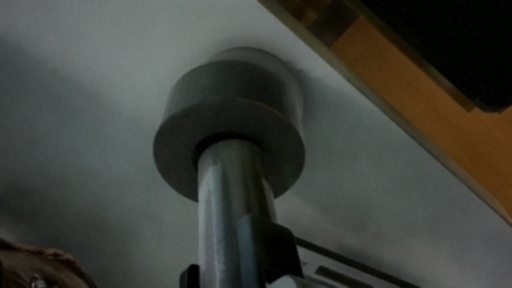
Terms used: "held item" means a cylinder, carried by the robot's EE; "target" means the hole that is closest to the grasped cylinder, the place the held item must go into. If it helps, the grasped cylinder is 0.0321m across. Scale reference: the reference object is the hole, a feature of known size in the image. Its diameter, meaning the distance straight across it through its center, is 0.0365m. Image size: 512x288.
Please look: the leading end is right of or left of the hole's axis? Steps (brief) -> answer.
Leading end at (232, 164), hole at (229, 160)
Gap along the axis ≈ 3.9 mm
Pushed straight in, it lands at (232, 158)
Its miss has a component of 3.3 px right
Scale that way ≈ 2.07 px/mm
Offset = 3.3 / 2.07 = 1.6 mm
Answer: right

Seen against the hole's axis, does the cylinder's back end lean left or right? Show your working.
Leading end at (232, 164)
30 mm back along its center line: (237, 214)
If it were straight, that would be at (228, 214)
The difference has a component of 9.1 px right
At about 2.4 px/mm, that's 9.1 / 2.4 = 3.8 mm
Its back end leans asin(3.8 / 30) = 7° that way, so its leading end points left
Answer: right

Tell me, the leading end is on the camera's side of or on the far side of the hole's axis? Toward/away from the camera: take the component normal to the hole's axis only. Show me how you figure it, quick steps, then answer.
Leading end at (232, 164), hole at (229, 160)
Gap along the axis ≈ 3.9 mm
Pushed straight in, it lands at (232, 158)
Its miss has a component of 2.6 px towards the camera
Scale that way ≈ 1.51 px/mm
Offset = 2.6 / 1.51 = 1.7 mm
Answer: camera's side
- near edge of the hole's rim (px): (231, 131)
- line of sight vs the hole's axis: 43°
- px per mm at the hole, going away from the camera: 1.5
